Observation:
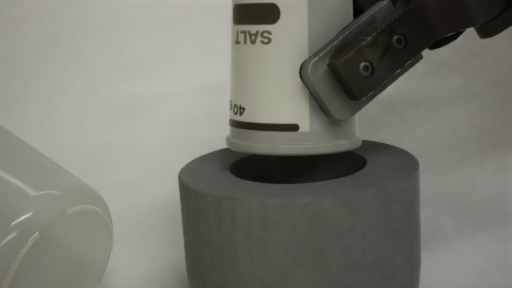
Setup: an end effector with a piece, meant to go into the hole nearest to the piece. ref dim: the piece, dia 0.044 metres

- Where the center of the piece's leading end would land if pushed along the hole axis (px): [294, 164]
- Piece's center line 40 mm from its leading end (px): [293, 22]
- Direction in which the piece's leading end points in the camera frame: [0.00, 0.99, 0.14]
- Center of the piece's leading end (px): [293, 146]
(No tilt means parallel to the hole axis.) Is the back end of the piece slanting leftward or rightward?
It slants rightward.
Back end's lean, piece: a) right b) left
a
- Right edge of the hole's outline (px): [367, 160]
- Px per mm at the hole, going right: 3.1
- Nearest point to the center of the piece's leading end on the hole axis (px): [296, 146]
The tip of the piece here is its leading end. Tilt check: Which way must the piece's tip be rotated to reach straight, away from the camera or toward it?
The tip must be rotated 6° away from the camera.
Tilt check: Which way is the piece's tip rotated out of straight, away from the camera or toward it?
The tip is rotated 6° toward the camera.
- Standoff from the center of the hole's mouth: 6 mm
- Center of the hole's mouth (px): [297, 164]
